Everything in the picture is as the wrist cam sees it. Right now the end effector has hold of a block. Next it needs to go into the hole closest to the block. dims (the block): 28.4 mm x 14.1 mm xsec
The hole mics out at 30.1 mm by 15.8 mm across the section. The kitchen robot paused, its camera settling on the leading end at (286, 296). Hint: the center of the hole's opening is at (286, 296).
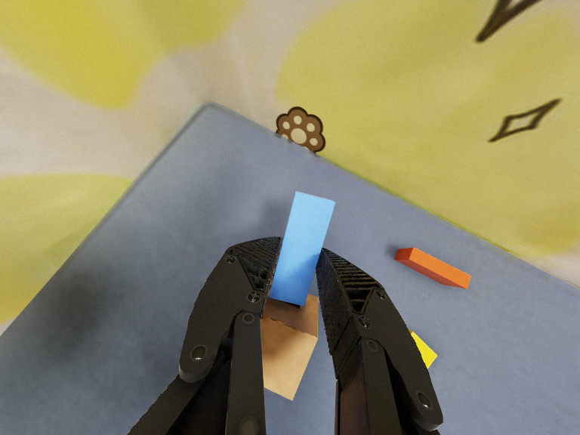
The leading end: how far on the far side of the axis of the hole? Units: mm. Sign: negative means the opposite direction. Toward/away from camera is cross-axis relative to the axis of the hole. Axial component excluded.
-7.4
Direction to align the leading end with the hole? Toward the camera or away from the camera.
Away
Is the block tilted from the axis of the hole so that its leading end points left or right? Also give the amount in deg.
Right, 3°
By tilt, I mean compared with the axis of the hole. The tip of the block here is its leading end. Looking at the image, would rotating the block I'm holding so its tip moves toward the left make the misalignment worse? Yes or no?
No
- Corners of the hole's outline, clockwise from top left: (272, 285), (303, 297), (301, 309), (267, 295)
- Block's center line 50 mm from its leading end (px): (302, 239)
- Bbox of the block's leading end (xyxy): [268, 287, 304, 306]
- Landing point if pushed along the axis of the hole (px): (284, 301)
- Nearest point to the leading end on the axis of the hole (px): (287, 291)
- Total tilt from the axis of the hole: 3°
